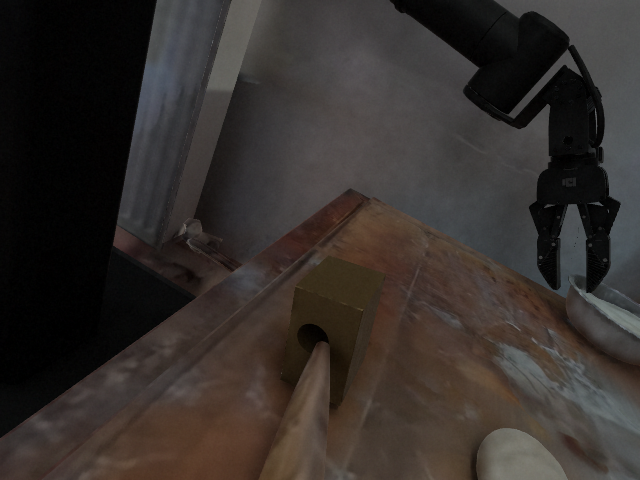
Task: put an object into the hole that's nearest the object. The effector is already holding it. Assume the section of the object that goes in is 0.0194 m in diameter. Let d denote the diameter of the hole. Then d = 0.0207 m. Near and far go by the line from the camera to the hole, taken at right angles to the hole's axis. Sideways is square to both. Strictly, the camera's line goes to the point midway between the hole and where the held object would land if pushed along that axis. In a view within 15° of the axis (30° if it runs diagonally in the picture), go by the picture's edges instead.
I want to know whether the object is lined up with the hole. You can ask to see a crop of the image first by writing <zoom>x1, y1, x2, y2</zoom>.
<zoom>230, 290, 380, 440</zoom>
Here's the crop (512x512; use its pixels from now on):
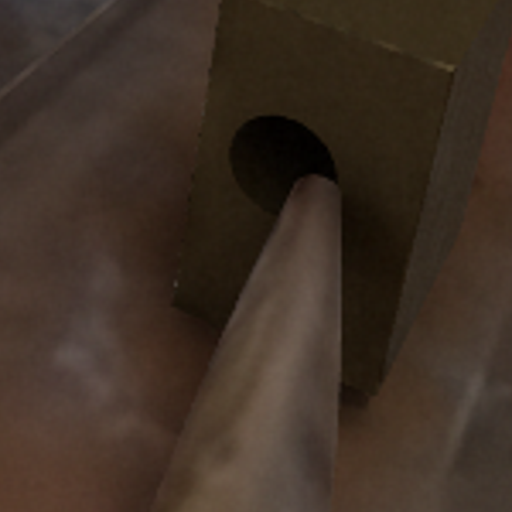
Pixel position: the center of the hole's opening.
(282, 168)
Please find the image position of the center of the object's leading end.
(319, 185)
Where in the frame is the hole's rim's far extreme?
(255, 204)
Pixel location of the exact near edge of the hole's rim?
(310, 129)
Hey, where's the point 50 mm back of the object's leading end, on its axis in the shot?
(260, 437)
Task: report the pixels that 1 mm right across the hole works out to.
5.7
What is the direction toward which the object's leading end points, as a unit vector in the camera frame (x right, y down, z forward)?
[0.18, -0.50, 0.85]
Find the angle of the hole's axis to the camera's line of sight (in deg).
40 deg
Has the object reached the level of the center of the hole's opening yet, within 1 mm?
yes
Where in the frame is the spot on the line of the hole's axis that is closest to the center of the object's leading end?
(281, 169)
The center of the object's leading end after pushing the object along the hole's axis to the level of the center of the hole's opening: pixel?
(319, 183)
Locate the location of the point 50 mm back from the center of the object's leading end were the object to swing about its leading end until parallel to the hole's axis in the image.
(187, 370)
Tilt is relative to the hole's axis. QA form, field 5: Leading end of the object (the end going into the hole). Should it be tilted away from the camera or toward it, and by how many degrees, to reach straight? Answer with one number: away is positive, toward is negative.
4°
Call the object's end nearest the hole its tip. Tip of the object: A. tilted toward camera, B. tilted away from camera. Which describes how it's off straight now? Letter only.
A
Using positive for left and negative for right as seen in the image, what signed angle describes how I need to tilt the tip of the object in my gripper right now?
-16°
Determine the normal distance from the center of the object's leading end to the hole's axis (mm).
7.2 mm
